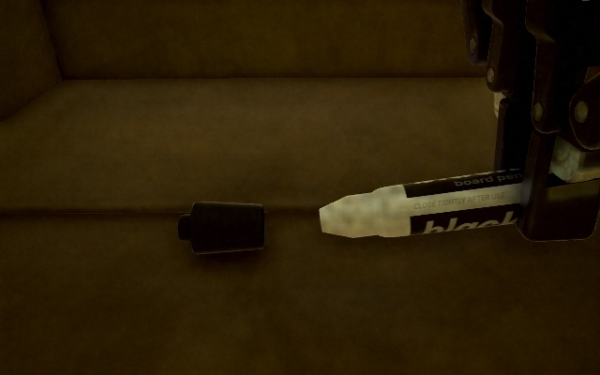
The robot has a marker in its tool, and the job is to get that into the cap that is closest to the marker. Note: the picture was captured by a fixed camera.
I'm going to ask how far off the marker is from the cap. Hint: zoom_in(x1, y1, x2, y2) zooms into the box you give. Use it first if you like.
zoom_in(220, 120, 450, 350)
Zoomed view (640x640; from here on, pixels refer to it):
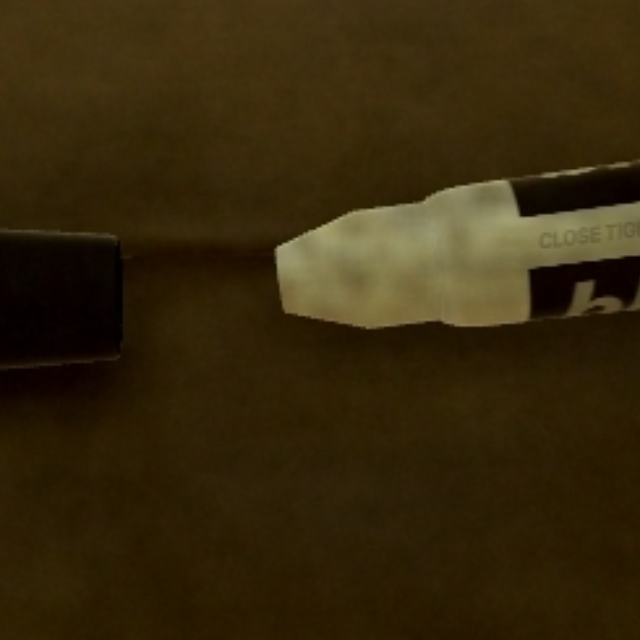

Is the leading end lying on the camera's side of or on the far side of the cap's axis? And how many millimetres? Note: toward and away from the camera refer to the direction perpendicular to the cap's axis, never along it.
Unclear from this view: somewhere between 8.0 mm to the camera's side and 10.0 mm to the far side. A closer look or another angle would help.

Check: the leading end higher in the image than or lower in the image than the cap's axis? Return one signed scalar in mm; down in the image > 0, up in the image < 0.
-1.8

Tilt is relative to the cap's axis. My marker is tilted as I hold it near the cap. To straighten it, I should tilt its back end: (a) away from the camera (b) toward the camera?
a

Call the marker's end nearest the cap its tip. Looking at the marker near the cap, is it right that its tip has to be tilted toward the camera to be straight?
Yes

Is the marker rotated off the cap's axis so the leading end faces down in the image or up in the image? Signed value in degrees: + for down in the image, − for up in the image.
6.3

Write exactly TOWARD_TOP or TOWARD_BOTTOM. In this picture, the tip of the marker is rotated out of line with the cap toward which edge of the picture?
TOWARD_BOTTOM

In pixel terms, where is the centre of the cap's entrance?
[116, 297]

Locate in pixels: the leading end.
[280, 279]

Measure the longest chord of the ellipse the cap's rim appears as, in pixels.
119 px

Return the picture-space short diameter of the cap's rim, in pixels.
9 px

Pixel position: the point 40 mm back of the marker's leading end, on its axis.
[611, 237]

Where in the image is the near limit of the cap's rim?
[111, 297]

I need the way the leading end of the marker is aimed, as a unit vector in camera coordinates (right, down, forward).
[-0.99, 0.13, 0.10]

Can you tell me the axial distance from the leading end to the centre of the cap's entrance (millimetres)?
20.2 mm

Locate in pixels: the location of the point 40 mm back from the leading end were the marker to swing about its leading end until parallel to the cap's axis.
[603, 274]

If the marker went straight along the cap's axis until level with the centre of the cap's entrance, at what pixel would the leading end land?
[115, 282]
